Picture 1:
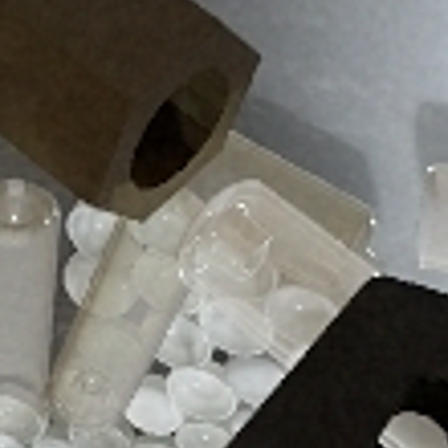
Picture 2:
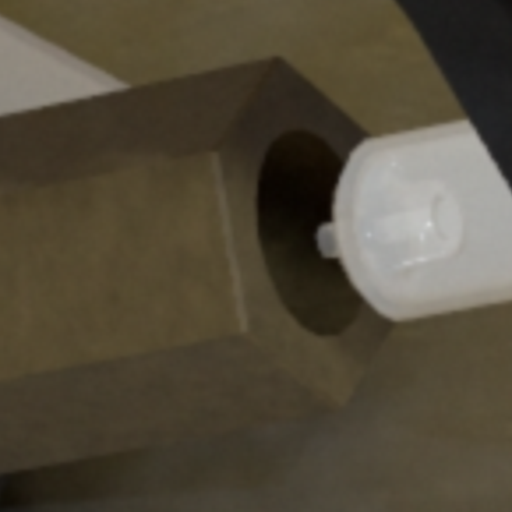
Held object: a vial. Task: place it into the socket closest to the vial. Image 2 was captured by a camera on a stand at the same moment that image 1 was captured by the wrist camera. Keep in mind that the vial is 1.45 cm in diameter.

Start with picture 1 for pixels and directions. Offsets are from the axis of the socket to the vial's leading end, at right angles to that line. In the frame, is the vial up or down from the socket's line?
It's down from the line in the frame.
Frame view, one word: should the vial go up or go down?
up
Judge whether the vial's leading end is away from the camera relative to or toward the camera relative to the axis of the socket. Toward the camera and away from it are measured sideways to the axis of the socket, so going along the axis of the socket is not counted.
Away
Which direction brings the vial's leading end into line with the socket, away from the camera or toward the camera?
Toward
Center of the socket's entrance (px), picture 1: (181, 129)
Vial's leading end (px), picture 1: (183, 202)
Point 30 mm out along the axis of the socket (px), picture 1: (388, 284)
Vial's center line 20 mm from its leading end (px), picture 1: (317, 308)
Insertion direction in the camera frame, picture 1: [-0.75, -0.58, 0.32]
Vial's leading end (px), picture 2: (326, 241)
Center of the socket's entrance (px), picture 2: (313, 232)
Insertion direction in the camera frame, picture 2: [-0.87, 0.20, 0.45]
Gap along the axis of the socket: 5 mm
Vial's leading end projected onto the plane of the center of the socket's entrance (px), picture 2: (272, 252)
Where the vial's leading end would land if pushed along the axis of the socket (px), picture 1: (151, 178)
